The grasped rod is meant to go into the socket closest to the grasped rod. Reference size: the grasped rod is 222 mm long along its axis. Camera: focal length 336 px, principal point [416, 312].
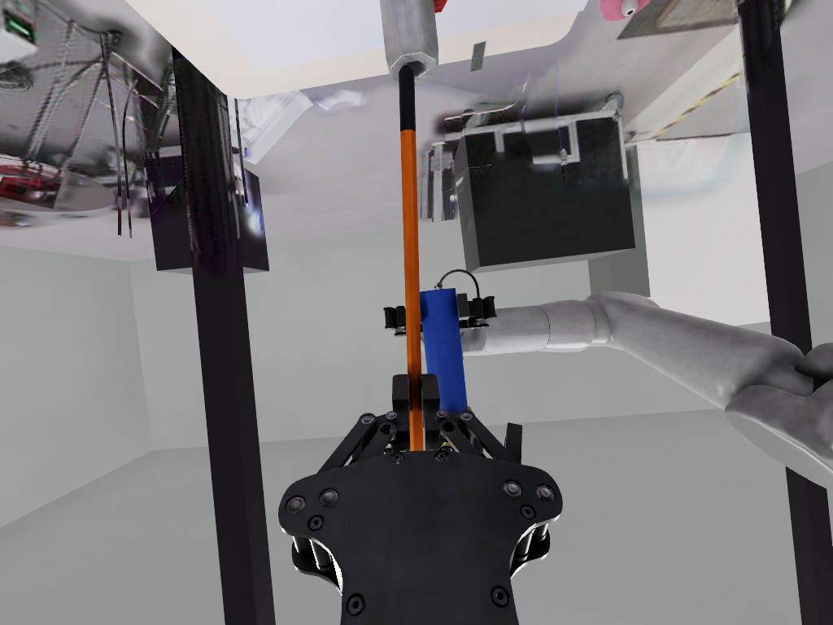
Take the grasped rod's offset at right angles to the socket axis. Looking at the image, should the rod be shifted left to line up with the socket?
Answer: No
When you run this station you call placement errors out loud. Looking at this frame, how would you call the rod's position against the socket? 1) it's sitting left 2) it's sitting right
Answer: 1
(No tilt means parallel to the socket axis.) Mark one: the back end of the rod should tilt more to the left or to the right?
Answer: right
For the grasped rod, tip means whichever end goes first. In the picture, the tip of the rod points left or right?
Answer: right
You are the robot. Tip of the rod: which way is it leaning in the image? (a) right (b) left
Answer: a
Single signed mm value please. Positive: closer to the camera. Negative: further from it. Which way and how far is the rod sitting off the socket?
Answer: 6
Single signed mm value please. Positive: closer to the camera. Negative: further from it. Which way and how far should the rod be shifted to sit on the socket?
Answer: -6
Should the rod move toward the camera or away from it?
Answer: away
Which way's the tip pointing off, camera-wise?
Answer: Toward the camera.
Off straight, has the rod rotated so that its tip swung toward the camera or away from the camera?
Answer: Toward the camera
